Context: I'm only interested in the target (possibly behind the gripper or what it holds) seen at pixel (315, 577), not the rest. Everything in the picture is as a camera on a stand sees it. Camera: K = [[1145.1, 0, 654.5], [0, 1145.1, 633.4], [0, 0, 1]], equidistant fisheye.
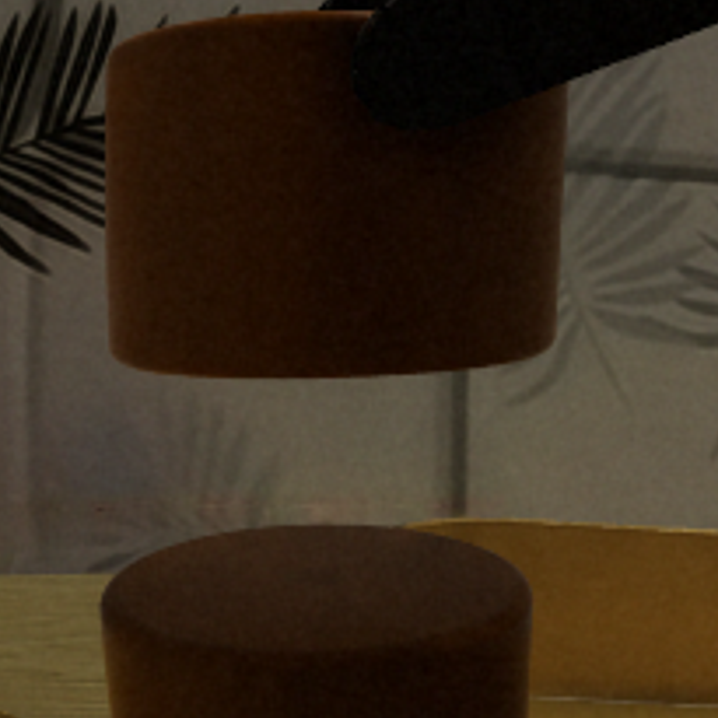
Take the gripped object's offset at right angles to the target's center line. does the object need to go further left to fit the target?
yes

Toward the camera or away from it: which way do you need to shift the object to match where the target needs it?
Toward

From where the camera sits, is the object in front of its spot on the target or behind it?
behind
